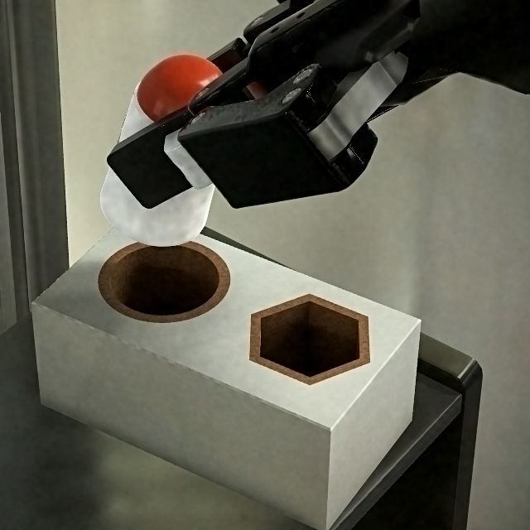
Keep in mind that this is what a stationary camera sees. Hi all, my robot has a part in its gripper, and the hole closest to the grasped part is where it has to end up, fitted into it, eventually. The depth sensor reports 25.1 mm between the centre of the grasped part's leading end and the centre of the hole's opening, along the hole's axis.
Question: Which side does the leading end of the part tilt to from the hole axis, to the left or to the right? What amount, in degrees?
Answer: left, 14°

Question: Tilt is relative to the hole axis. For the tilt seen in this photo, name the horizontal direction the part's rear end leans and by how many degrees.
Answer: Right, 14°

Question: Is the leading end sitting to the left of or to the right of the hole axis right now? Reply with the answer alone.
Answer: left

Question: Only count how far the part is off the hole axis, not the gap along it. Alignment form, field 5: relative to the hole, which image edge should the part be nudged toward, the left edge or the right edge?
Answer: Right edge

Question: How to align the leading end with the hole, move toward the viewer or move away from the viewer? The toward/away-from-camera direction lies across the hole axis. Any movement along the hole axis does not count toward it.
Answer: toward

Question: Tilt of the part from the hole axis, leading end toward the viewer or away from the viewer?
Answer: away

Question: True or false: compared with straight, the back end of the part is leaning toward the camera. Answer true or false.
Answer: true
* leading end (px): (152, 211)
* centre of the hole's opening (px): (164, 279)
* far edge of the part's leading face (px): (152, 175)
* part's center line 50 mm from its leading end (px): (187, 93)
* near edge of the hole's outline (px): (165, 315)
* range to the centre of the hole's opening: 57.1 cm
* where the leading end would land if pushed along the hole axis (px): (154, 271)
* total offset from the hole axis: 5.4 mm
